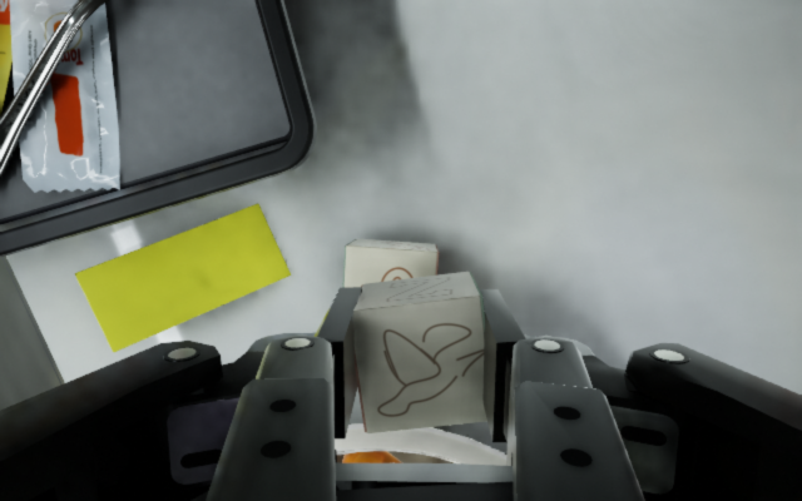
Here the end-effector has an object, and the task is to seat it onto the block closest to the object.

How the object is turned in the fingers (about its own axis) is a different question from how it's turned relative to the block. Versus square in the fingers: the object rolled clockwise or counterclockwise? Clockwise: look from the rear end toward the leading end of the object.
counterclockwise
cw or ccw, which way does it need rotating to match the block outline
cw
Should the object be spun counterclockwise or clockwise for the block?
Clockwise
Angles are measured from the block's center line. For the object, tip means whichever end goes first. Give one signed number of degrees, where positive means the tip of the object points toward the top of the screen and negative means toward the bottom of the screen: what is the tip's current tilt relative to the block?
3
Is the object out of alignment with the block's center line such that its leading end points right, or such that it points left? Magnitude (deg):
0 degrees
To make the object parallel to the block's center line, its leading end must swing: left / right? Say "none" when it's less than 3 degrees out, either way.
none
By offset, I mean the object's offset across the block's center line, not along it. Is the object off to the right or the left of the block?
It's off to the right.
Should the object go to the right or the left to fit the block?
It should go to the left.
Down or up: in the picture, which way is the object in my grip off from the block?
down
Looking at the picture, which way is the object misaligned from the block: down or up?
Down
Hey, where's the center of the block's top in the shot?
[388, 293]
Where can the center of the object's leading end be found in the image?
[422, 328]
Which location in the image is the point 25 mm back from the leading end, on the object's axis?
[422, 359]
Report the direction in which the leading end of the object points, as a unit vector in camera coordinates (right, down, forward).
[0.04, -0.14, 0.99]
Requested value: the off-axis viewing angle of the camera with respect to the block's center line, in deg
11 degrees
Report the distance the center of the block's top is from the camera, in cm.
17.2 cm
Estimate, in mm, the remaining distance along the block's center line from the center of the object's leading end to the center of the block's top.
Can't tell exactly from nearly end-on: about 18 to 36 mm. A look from the side would settle it.
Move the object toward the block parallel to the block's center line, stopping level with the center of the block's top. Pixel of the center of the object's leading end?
[422, 311]
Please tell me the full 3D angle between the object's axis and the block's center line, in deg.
3 degrees
